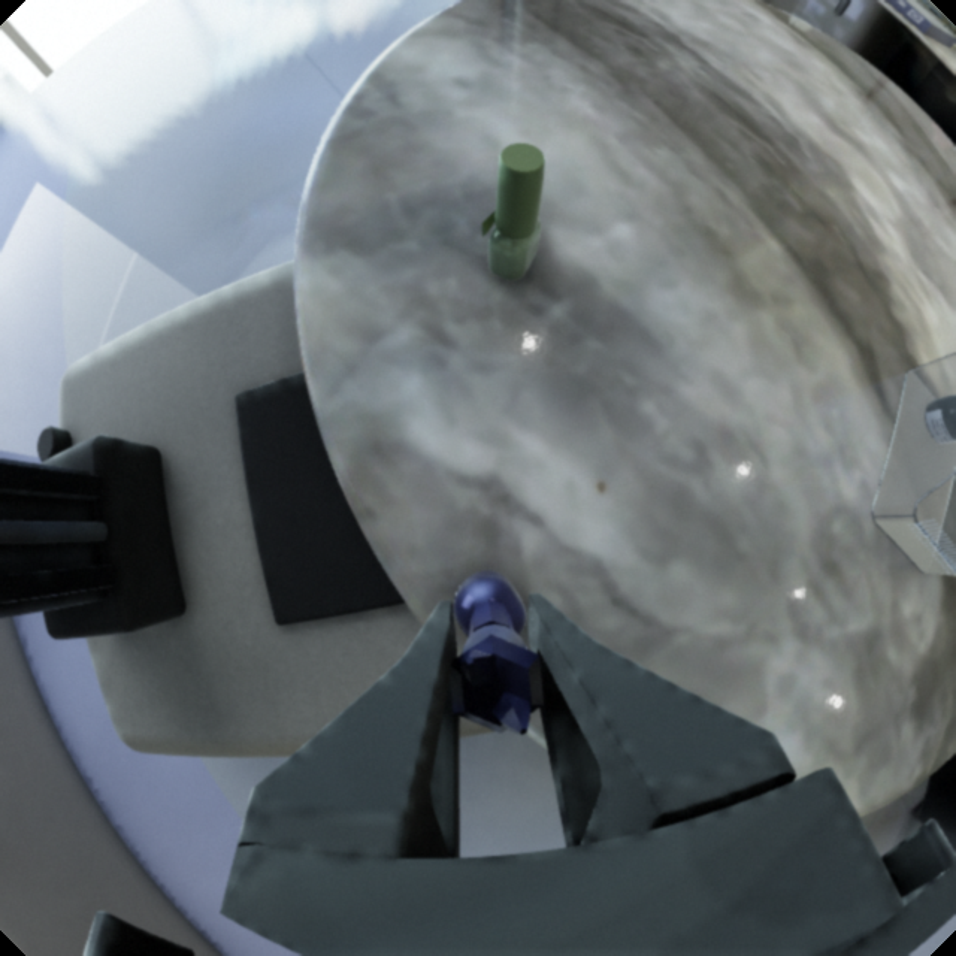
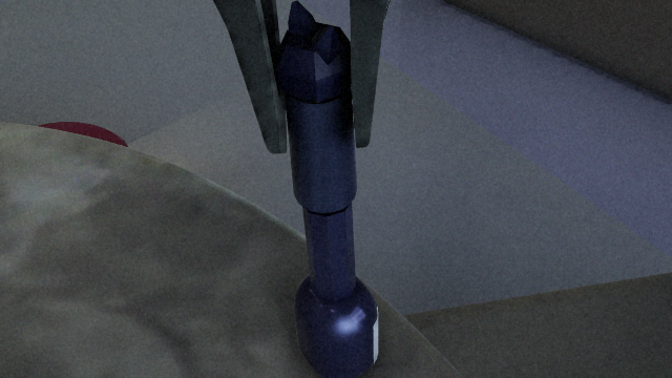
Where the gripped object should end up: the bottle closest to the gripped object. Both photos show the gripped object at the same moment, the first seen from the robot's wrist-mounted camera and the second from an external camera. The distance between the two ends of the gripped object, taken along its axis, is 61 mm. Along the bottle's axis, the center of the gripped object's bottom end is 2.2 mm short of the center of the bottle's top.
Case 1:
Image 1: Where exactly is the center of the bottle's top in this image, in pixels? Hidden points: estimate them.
(492,643)
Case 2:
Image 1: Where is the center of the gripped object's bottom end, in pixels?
(494,655)
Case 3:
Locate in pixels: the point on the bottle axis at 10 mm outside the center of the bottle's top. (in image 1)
(493,652)
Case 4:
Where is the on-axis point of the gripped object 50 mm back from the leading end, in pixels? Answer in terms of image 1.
(496,685)
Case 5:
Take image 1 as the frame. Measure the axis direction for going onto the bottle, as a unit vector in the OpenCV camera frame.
[0.02, 0.08, 1.00]
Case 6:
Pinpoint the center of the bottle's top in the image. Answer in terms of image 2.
(326,201)
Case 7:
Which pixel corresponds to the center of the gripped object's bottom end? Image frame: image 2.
(325,190)
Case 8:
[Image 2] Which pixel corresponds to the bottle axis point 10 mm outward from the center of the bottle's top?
(325,175)
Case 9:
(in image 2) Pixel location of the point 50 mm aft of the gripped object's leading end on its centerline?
(314,53)
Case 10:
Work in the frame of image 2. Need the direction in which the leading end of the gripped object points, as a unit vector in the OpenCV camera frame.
[0.04, 0.72, 0.69]
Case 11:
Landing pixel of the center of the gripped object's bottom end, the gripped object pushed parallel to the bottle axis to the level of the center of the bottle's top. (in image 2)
(325,195)
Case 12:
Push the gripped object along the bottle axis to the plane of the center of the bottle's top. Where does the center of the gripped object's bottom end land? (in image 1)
(494,653)
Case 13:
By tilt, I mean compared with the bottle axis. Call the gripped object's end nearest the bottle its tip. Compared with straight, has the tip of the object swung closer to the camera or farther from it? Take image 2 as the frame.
farther
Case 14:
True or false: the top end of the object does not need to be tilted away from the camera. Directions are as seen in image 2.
False
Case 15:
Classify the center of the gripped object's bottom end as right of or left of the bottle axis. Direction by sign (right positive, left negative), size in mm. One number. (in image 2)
0
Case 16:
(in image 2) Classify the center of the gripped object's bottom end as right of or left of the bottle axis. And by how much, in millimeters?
0 mm
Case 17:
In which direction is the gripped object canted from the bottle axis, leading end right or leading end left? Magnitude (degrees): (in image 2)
0 degrees
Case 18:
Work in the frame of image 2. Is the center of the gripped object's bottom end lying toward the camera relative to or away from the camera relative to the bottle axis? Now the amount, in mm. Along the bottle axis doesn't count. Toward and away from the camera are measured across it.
Away, 3 mm
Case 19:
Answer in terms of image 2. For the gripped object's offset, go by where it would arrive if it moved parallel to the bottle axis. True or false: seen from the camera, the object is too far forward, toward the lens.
False
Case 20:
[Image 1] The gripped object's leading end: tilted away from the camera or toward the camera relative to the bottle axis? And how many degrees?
Away, 10 degrees
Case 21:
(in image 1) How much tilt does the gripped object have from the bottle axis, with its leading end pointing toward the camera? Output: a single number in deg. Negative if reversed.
-10
